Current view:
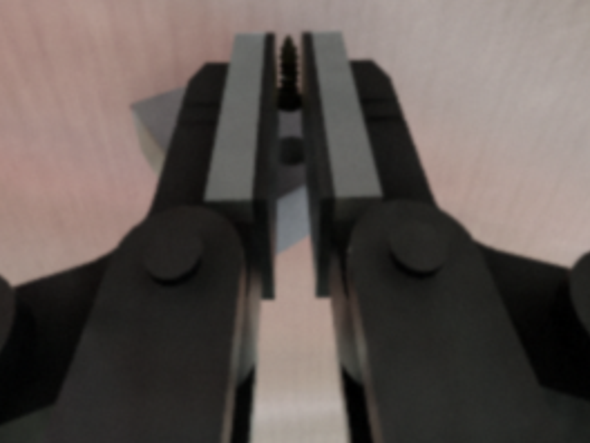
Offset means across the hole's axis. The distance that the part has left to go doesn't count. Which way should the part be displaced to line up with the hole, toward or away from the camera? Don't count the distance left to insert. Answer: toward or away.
away
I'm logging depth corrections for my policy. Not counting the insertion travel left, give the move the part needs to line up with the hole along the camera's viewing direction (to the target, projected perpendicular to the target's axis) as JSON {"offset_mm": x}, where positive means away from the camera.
{"offset_mm": 5}
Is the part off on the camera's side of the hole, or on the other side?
the camera's side
